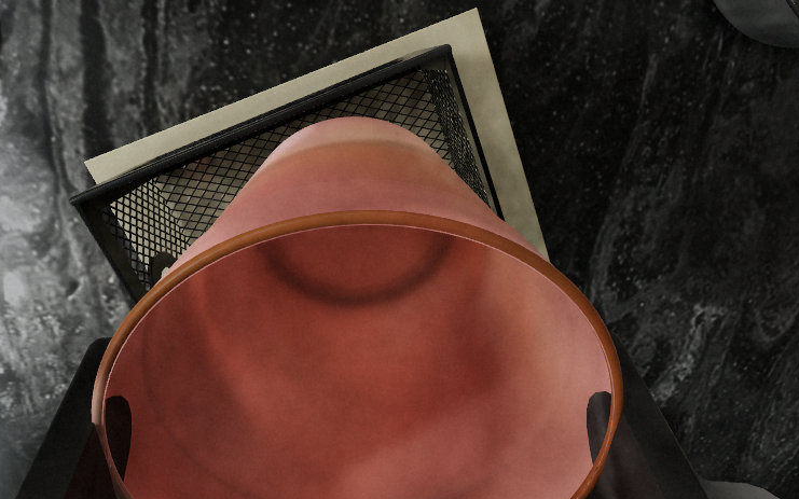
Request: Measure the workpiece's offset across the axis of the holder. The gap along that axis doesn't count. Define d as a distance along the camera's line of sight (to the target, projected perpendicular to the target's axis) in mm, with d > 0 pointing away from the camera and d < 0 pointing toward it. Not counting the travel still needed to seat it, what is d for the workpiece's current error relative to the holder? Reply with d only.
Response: -20
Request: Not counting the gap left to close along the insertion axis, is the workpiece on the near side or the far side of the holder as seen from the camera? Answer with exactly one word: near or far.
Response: near
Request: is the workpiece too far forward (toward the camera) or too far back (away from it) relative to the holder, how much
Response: too far forward, 20 mm
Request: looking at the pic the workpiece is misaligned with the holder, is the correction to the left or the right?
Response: to the left
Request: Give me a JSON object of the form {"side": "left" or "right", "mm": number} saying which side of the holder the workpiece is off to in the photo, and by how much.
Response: {"side": "right", "mm": 8}
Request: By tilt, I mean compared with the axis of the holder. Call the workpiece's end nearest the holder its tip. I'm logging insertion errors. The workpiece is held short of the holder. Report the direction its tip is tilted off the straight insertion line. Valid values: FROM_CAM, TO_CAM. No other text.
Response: TO_CAM
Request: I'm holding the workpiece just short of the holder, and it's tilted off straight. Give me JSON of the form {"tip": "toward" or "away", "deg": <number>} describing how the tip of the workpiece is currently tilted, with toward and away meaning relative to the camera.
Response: {"tip": "toward", "deg": 8.8}
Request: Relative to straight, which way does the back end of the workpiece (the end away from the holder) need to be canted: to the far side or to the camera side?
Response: Camera side
